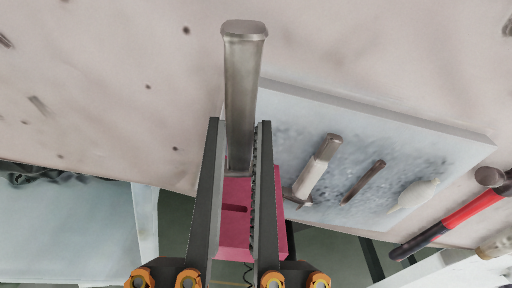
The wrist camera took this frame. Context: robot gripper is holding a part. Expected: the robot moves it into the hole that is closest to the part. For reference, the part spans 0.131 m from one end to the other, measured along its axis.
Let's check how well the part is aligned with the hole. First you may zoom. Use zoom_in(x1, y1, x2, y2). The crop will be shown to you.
zoom_in(120, 80, 320, 280)
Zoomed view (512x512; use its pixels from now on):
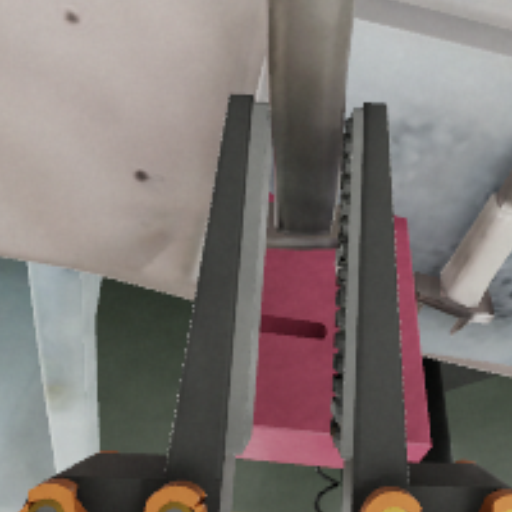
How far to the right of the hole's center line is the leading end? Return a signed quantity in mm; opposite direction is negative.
-2.7
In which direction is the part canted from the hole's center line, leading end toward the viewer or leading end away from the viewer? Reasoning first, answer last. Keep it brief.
Leading end at (298, 274)
50 mm back along its center line: (300, 183)
If it were straight, that would be at (342, 159)
The difference has a component of 32.2 px toward the viewer
At about 2.76 px/mm, that's 32.2 / 2.76 = 11.7 mm
Its back end leans asin(11.7 / 50) = 14° that way, so its leading end points away from the viewer
Answer: away
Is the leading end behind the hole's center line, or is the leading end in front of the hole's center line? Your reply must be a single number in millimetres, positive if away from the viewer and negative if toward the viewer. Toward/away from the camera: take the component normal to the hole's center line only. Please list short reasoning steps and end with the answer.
Leading end at (298, 274), hole at (286, 326)
Gap along the axis ≈ 43.9 mm
Pushed straight in, it lands at (270, 347)
Its miss has a component of 25.6 px toward the viewer
Scale that way ≈ 2.47 px/mm
Offset = 25.6 / 2.47 = 10.4 mm
Answer: -10.4
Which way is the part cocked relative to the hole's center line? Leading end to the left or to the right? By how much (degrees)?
right, 8 degrees
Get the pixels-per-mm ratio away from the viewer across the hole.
2.4
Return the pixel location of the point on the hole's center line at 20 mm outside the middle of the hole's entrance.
(298, 295)
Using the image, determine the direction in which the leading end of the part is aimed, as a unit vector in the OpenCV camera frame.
[-0.07, 0.58, 0.81]
